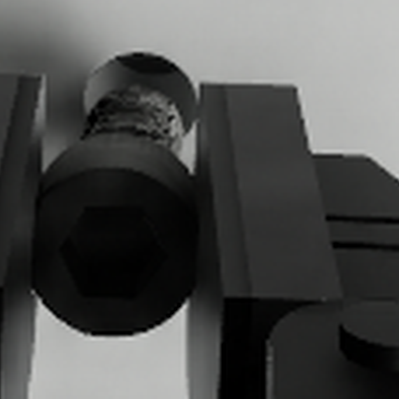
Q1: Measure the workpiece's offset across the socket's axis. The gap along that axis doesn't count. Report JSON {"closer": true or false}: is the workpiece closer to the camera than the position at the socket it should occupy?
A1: {"closer": false}
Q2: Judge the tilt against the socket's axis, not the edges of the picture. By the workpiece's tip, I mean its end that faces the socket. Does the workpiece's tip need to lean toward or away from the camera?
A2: It needs to lean toward the camera.
